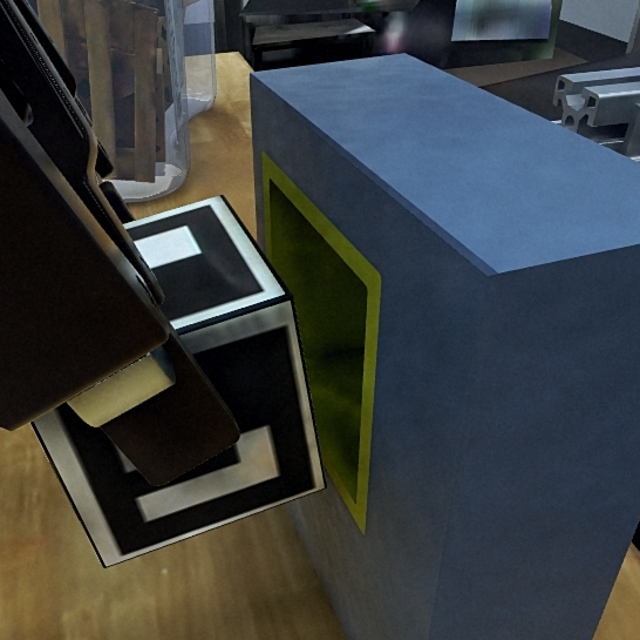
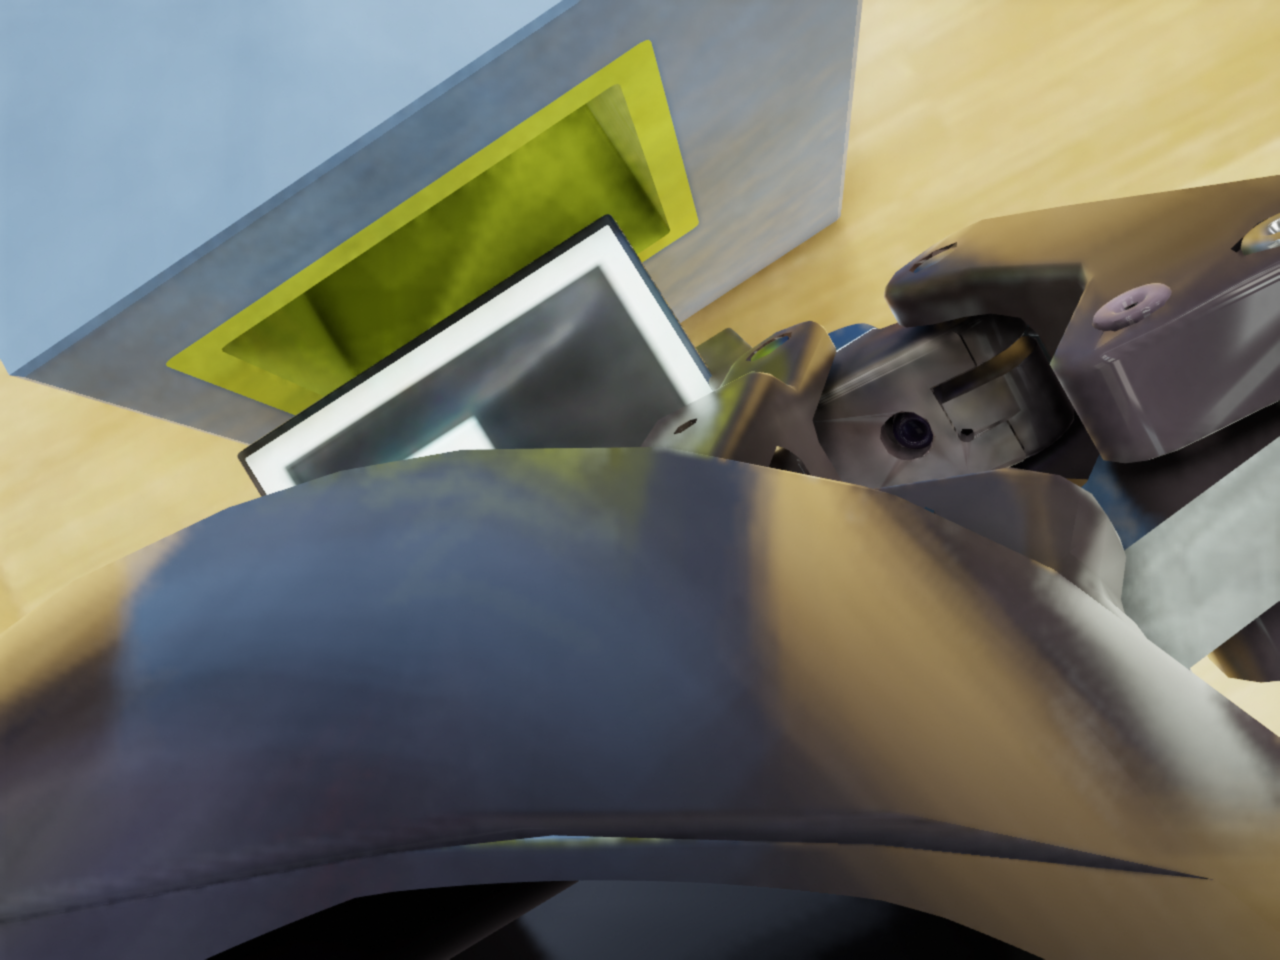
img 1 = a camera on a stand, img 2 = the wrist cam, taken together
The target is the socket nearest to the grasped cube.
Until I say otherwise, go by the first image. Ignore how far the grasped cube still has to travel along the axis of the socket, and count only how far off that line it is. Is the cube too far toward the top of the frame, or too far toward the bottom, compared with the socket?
Too far toward the top
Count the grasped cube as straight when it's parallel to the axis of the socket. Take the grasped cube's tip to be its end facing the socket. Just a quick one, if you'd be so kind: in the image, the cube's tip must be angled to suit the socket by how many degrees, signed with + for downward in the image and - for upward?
+6°
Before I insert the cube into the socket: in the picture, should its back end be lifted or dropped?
Lifted
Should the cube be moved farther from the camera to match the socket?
No
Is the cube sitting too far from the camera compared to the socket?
Yes
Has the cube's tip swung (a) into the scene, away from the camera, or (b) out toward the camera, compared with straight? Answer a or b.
b
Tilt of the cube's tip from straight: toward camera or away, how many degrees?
Toward, 5°
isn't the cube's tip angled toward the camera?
yes
